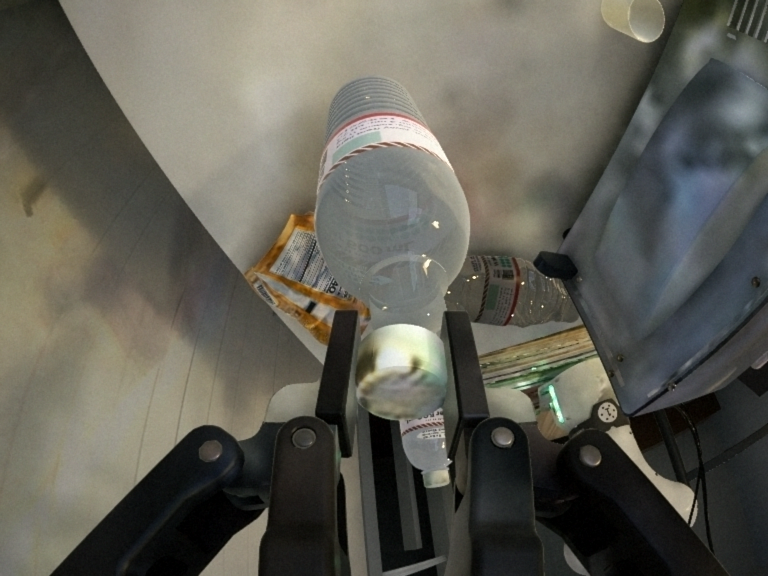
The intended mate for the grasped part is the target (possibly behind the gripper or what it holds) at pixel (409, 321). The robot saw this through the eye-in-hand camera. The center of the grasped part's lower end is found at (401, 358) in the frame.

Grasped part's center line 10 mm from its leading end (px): (401, 384)
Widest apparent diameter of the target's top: 78 px
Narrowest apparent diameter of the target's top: 46 px
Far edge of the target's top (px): (412, 342)
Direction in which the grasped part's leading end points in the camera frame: [0.04, -0.56, 0.82]
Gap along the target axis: 11.4 mm
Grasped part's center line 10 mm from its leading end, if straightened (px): (406, 388)
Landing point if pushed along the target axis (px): (397, 327)
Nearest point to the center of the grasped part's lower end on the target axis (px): (415, 352)
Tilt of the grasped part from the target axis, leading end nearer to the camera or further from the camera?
Further
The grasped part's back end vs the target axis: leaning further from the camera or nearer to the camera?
Nearer
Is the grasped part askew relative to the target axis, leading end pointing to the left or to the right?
Right
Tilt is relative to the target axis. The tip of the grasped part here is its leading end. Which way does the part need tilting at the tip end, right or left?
Left
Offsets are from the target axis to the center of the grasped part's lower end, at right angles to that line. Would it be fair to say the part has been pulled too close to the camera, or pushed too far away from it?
pushed
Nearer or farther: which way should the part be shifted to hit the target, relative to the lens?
Nearer
